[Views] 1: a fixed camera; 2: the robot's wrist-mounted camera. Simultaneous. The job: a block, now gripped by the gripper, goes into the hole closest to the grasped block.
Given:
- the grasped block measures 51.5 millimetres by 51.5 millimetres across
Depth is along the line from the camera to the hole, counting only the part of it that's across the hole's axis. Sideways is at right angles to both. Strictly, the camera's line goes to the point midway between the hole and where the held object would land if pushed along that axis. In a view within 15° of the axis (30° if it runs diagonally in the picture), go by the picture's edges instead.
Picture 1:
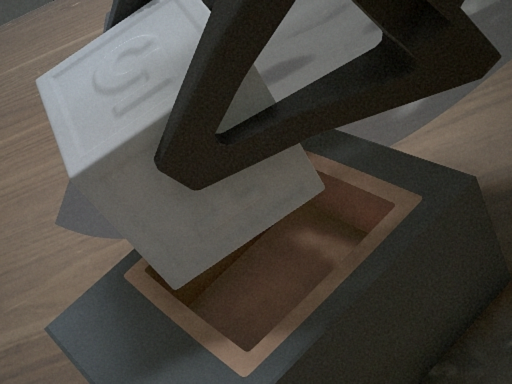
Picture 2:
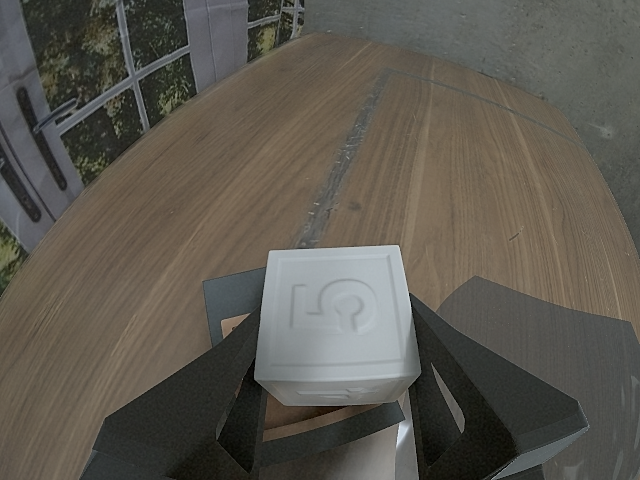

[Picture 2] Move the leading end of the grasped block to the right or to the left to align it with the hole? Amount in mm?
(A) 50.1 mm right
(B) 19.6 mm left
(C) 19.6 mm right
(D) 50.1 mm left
B
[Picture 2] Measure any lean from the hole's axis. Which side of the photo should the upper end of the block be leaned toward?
The right.
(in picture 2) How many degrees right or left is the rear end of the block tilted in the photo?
8° left.
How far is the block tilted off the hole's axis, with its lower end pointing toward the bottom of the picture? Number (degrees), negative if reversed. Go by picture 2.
+3
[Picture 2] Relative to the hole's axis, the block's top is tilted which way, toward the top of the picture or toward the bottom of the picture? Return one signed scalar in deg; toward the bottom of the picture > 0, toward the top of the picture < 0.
-3
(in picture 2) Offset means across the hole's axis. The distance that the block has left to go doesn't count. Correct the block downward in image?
Yes
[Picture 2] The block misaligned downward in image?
No
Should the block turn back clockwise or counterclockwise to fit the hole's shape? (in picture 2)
counterclockwise
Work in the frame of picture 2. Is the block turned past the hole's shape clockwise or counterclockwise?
clockwise
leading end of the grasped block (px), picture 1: (220, 190)
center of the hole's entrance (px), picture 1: (262, 239)
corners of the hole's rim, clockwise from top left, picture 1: (141, 270), (273, 152), (398, 203), (247, 355)
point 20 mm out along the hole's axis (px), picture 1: (231, 190)
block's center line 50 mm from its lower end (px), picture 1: (133, 72)
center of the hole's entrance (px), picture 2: (297, 364)
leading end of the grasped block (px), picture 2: (338, 354)
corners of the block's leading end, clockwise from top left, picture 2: (288, 310), (385, 306), (395, 402), (283, 405)
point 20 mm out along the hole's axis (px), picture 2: (297, 353)
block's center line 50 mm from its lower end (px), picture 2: (335, 307)
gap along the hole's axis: 9.0 mm
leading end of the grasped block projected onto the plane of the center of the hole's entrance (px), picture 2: (336, 359)
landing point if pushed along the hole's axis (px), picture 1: (233, 211)
